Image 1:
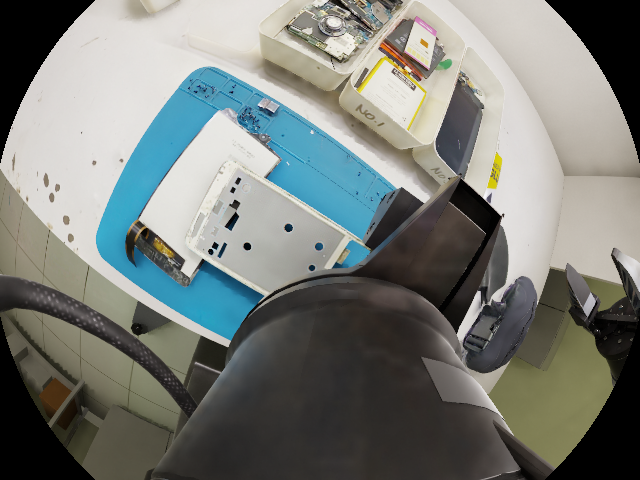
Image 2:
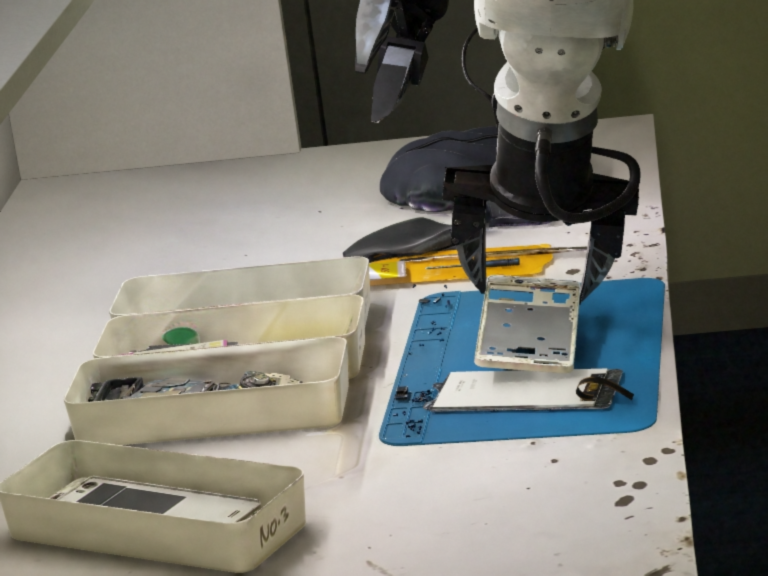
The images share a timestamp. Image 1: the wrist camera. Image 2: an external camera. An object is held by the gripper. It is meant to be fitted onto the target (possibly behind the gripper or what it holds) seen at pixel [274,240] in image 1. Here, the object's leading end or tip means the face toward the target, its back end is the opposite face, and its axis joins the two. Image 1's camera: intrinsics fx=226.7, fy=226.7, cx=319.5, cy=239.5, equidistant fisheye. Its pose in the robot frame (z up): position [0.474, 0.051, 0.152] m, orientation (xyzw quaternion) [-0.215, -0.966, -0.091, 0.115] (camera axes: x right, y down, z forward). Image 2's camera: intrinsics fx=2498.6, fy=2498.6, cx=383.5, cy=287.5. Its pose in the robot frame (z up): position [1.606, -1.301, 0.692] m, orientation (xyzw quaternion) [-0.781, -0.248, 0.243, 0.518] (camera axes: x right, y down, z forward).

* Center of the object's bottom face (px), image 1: (288, 253)
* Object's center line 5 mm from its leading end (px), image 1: (287, 255)
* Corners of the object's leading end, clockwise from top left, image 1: (229, 156), (392, 260), (340, 330), (184, 243)
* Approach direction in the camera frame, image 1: [-0.26, -0.13, 0.96]
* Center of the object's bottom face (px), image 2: (529, 325)
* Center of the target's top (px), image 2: (529, 355)
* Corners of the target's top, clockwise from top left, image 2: (421, 293), (665, 276), (657, 429), (374, 446)
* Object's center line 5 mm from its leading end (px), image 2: (529, 319)
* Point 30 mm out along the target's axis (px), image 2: (525, 319)
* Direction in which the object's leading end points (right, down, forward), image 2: [-0.03, 0.90, 0.44]
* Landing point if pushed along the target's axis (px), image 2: (531, 350)
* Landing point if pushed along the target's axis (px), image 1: (284, 248)
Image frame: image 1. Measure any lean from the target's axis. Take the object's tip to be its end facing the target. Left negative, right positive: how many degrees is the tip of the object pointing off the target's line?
9°
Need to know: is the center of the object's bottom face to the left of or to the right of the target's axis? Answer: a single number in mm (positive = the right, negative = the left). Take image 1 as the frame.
+8
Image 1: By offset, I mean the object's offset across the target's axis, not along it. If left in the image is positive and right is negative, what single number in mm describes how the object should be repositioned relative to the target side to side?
+8 mm
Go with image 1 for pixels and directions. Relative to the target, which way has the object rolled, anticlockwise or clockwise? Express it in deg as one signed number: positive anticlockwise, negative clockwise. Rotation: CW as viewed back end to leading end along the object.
+1
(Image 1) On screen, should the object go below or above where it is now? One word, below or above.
above
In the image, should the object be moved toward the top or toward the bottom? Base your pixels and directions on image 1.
Top
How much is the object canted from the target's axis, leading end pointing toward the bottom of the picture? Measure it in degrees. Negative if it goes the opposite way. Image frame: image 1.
-5
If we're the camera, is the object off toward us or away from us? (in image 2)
away from us
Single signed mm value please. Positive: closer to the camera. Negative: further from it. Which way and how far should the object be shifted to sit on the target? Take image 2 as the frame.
10
